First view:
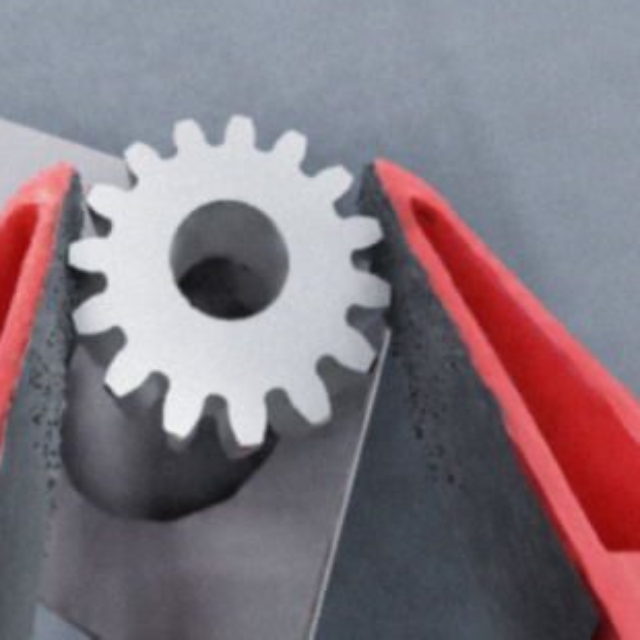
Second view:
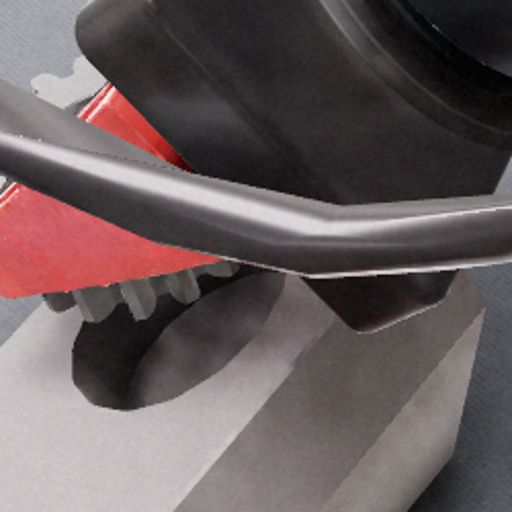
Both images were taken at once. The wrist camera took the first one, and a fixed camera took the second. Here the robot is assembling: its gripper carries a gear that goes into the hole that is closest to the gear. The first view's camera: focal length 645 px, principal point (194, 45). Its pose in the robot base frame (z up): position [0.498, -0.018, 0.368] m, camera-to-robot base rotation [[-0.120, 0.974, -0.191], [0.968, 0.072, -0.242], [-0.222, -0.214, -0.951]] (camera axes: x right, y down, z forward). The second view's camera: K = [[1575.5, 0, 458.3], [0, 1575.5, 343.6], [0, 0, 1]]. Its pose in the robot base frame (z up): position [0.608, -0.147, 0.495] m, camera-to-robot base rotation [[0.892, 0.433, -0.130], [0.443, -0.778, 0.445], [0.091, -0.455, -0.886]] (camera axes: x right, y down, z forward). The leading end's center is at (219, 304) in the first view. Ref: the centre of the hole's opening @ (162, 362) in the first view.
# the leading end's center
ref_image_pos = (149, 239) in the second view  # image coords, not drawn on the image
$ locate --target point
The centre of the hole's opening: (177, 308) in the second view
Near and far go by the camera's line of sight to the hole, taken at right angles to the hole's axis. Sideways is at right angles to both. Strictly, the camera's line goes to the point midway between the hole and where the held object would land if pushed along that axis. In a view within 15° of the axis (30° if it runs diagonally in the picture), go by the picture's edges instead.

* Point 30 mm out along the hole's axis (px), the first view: (129, 269)
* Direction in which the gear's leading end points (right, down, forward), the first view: [-0.02, 0.57, 0.82]
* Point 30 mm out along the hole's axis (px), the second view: (71, 186)
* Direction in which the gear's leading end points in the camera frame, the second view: [0.19, 0.72, 0.67]
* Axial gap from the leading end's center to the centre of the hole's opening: 7.1 mm
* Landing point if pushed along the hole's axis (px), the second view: (172, 266)
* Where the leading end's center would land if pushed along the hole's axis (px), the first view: (222, 323)
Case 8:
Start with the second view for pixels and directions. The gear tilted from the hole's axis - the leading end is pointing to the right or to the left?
Left
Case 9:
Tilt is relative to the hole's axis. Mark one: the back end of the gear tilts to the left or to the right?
right
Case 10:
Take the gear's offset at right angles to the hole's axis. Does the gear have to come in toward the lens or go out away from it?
in
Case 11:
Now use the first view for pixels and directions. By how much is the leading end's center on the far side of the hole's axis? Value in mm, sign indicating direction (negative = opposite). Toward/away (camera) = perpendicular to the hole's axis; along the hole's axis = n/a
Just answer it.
3.0
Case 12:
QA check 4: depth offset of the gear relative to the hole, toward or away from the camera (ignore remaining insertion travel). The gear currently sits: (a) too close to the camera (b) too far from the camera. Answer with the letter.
b
